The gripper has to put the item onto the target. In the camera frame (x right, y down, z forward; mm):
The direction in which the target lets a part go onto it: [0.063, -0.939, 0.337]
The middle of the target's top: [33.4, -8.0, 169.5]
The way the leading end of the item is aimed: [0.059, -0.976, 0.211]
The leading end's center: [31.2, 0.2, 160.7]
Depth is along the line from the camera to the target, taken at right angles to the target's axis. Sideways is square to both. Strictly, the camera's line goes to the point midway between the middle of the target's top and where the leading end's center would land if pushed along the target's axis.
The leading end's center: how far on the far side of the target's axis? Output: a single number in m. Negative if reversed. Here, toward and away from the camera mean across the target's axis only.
-0.0056

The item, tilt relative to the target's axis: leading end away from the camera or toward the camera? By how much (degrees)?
7.4 degrees toward

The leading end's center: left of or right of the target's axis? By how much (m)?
0.0005 m left

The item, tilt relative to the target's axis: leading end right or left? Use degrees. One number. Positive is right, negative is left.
1.1
